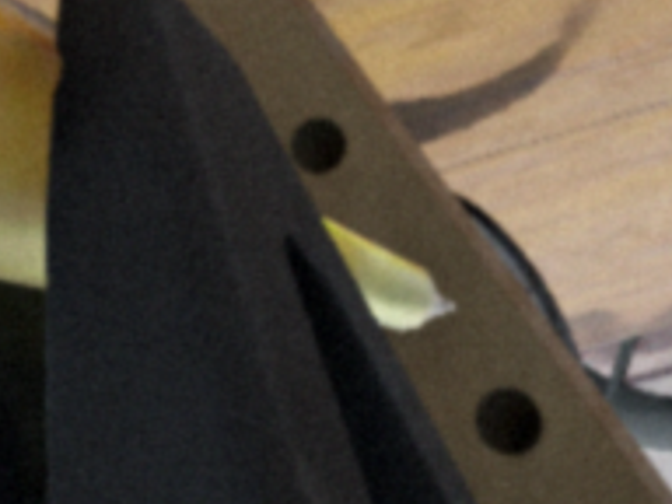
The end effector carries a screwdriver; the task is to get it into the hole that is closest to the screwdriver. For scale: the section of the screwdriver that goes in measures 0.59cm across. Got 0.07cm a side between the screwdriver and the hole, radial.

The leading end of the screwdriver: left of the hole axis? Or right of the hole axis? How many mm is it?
Right, 1.7 mm
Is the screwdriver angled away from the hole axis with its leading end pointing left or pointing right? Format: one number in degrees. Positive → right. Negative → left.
-1
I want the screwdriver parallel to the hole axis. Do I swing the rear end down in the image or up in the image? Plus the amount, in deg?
Up, 5°
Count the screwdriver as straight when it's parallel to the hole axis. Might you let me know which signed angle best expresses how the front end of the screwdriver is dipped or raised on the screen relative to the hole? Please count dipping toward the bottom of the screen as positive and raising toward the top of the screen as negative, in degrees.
-5°
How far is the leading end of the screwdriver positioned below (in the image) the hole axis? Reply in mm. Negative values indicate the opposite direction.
-6.1
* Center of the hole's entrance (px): (508, 421)
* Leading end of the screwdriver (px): (441, 310)
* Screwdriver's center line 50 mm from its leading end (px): (284, 251)
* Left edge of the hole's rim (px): (475, 423)
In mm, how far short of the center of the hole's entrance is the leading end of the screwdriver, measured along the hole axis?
Unclear from nearly end-on: roughly 28 to 49 mm. A look from the side would settle it.
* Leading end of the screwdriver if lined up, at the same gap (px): (431, 377)
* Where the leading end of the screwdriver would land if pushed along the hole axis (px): (516, 362)
